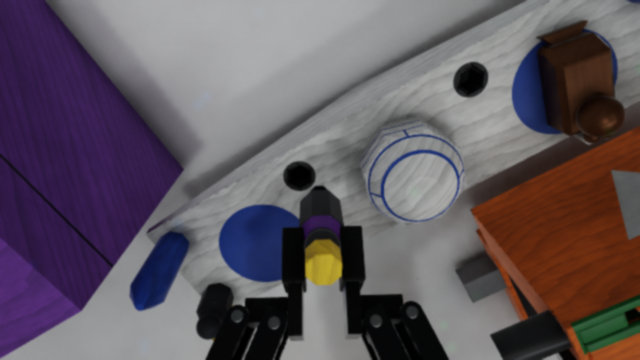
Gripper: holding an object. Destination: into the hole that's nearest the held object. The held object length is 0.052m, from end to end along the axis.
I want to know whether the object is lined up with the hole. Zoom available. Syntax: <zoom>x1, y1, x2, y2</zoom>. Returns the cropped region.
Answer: <zoom>270, 130, 390, 250</zoom>
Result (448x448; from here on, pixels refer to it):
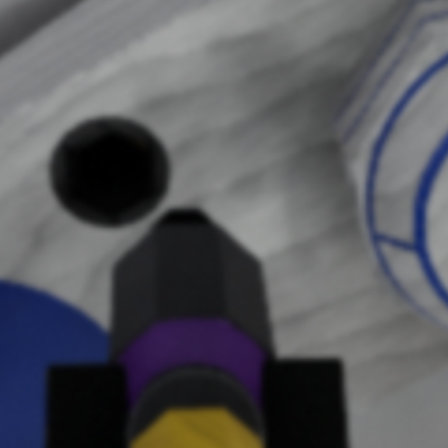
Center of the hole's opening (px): (110, 172)
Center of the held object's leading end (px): (184, 231)
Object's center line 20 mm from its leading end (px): (189, 321)
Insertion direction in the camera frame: [-0.03, -0.40, 0.92]
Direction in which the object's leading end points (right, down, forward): [-0.02, -0.38, 0.92]
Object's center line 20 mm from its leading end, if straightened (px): (190, 324)
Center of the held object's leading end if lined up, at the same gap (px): (107, 249)
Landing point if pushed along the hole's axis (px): (178, 155)
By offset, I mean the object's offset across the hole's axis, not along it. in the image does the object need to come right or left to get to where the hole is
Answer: left
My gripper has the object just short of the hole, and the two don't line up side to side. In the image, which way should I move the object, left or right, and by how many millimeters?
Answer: Left, 8.0 mm
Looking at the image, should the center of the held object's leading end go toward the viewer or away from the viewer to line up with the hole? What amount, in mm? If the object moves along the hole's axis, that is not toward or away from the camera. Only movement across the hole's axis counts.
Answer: Away, 2.0 mm
